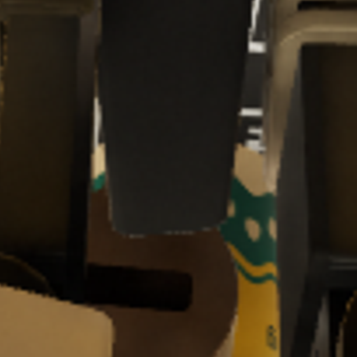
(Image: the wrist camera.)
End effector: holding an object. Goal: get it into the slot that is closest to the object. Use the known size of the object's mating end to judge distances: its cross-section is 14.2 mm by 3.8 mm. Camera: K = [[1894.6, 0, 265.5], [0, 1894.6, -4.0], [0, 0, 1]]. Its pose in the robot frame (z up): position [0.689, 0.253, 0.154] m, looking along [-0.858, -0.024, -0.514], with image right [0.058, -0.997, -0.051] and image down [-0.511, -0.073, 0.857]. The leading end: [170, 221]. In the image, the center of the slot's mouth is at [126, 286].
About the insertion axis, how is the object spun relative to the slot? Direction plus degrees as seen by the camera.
CCW 12°

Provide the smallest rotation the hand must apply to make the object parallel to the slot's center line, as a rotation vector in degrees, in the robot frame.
[0, 0, 0]

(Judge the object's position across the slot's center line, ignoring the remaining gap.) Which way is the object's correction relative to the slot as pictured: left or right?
Left

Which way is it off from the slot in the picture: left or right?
Right

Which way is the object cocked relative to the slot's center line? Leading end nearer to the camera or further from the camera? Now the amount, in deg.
0°

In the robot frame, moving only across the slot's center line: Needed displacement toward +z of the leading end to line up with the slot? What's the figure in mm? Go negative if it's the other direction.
1

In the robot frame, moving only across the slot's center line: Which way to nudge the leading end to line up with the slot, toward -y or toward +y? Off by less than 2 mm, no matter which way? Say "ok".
+y

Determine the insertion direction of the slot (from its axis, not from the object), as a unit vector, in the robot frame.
[-1.00, 0.00, 0.00]

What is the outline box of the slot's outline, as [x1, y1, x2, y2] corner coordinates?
[58, 261, 194, 312]

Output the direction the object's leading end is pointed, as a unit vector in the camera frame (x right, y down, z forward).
[-0.05, 0.52, 0.86]

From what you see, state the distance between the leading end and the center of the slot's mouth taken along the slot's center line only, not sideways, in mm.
17 mm

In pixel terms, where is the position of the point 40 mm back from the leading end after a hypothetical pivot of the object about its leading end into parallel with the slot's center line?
[177, 41]

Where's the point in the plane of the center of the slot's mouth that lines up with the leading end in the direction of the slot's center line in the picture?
[168, 282]

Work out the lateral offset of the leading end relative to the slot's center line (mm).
5 mm
